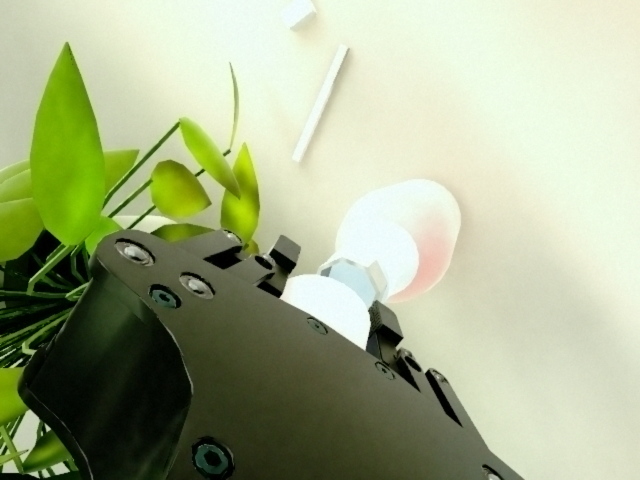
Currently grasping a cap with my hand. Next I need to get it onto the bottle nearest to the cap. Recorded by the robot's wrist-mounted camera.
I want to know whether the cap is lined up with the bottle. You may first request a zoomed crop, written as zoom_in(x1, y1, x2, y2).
zoom_in(210, 250, 410, 450)
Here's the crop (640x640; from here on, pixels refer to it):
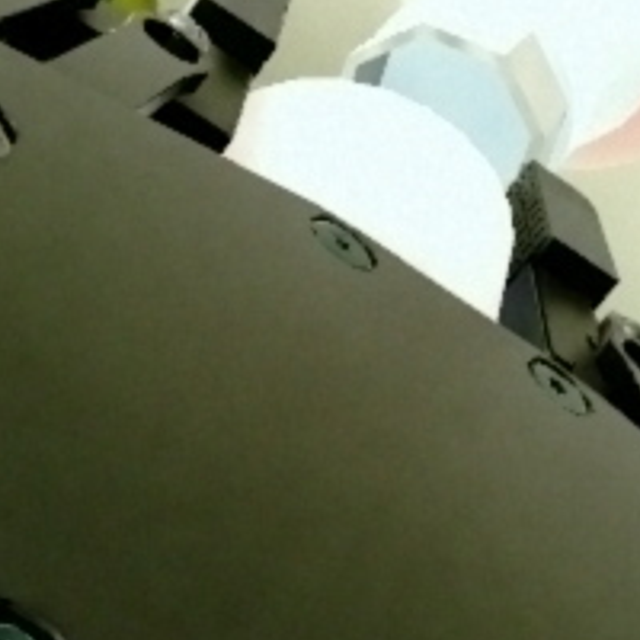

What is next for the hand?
Tilt the cap's rear end 4.8° left and 20.3° up in the image, pivoting on its leading end. Then slide it straight on.

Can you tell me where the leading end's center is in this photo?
(348, 215)

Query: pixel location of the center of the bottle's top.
(431, 135)

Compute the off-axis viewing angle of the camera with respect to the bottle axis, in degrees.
24.0

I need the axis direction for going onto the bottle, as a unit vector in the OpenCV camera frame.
[0.34, -0.17, 0.92]

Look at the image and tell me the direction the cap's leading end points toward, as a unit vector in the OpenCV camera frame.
[0.24, -0.51, 0.83]

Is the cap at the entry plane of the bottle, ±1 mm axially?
no

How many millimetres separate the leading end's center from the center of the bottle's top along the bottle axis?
25.3 mm

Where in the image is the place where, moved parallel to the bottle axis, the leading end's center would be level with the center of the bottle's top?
(430, 134)
